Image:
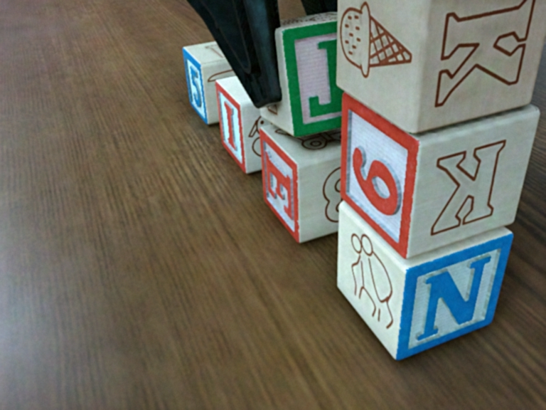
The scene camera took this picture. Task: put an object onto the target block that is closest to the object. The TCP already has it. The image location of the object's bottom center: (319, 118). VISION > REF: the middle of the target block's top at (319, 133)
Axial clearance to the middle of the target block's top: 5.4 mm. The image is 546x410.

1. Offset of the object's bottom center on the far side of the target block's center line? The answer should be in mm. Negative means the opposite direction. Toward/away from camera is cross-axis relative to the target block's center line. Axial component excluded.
-1
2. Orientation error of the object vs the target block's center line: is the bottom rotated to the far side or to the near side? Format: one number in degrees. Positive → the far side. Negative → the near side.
-10
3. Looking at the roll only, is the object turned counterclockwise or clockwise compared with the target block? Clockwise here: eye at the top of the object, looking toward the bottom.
Clockwise
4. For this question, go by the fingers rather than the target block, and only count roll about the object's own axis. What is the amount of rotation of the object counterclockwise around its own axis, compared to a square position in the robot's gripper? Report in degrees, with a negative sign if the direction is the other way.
-6
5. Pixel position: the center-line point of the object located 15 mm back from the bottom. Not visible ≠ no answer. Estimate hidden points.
(315, 70)
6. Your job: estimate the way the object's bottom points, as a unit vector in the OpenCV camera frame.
[0.13, 0.91, 0.39]
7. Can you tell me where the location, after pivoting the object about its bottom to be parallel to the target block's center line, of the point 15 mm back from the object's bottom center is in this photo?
(319, 72)
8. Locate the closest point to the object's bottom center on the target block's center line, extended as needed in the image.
(319, 117)
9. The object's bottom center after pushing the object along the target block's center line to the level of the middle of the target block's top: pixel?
(319, 134)
